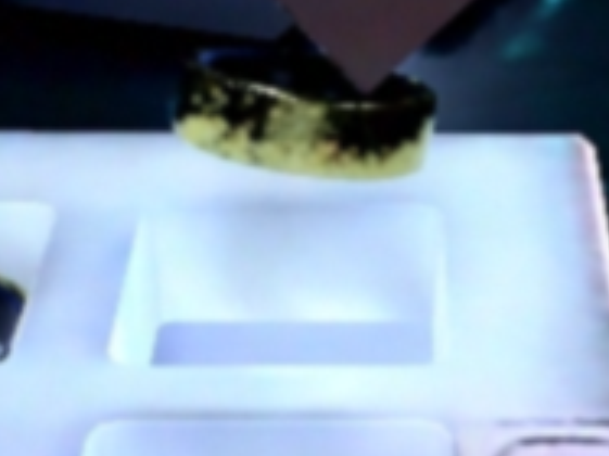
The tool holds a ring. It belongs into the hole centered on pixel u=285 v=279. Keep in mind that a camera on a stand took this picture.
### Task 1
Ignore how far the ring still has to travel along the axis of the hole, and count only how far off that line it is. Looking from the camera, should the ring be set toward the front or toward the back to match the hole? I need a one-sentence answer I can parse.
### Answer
It should be set toward the front.
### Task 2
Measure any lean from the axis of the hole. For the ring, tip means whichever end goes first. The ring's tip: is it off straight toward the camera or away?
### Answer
Toward, by 14°.
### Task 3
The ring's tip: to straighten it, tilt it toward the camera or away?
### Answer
Away, by 14°.
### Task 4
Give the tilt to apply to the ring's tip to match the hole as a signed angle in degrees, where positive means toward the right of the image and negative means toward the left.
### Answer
+10°
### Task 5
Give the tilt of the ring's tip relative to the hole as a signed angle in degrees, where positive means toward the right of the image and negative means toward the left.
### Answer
-10°
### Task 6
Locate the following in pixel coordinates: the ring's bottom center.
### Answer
(299, 149)
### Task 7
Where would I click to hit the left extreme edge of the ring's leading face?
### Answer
(171, 131)
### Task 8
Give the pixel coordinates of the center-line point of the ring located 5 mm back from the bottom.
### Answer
(307, 96)
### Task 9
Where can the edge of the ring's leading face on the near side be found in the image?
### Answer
(306, 179)
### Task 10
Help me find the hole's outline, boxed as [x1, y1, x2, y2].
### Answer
[108, 205, 445, 364]
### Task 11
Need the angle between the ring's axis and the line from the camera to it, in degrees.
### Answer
78 degrees
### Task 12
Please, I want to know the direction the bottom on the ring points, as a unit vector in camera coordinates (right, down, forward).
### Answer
[-0.16, 0.97, 0.20]
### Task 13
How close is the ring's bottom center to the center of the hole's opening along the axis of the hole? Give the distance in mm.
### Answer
5.9 mm
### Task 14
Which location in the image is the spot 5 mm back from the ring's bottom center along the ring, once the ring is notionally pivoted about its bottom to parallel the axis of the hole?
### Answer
(298, 99)
